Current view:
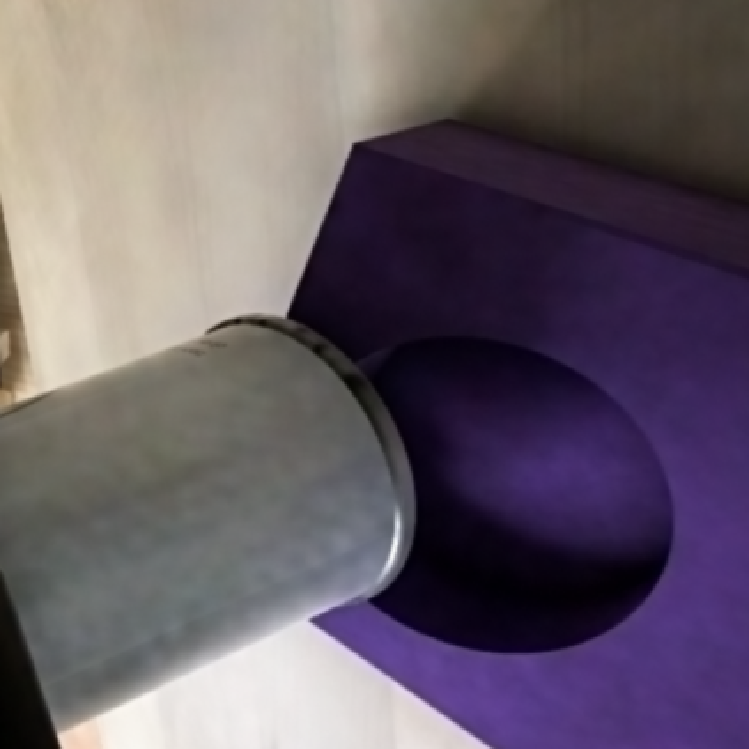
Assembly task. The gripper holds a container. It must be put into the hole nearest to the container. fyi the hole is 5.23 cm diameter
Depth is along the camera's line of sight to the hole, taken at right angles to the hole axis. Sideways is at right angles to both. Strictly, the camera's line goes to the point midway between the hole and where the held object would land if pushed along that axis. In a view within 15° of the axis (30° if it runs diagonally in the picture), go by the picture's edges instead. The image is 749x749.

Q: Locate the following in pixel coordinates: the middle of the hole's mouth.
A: x=455, y=499
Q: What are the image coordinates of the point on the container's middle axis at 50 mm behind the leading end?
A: x=26, y=566
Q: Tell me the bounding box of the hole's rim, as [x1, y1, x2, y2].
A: [297, 337, 673, 653]
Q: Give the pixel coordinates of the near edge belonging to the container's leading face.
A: x=372, y=382
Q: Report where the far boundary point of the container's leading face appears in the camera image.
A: x=221, y=516
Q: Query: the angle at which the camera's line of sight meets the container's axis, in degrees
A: 54°
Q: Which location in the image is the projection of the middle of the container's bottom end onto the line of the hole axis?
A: x=427, y=521
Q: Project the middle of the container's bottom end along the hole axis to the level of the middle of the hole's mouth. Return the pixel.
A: x=315, y=443
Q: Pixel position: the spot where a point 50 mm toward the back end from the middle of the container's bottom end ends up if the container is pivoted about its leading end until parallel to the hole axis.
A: x=84, y=573
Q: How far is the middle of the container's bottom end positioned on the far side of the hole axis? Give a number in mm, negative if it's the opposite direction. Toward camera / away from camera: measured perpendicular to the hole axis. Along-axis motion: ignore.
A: 12.9
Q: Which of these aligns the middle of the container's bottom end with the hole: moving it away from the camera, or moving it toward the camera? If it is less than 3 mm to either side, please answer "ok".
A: toward
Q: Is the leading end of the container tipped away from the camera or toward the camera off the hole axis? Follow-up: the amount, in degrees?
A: toward, 16°
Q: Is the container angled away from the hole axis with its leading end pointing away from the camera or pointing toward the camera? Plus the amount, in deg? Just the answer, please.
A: toward, 16°
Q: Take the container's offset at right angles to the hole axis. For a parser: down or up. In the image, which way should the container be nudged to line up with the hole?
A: down
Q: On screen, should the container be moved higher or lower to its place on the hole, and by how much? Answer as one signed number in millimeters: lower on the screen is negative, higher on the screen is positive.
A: -19.6 mm
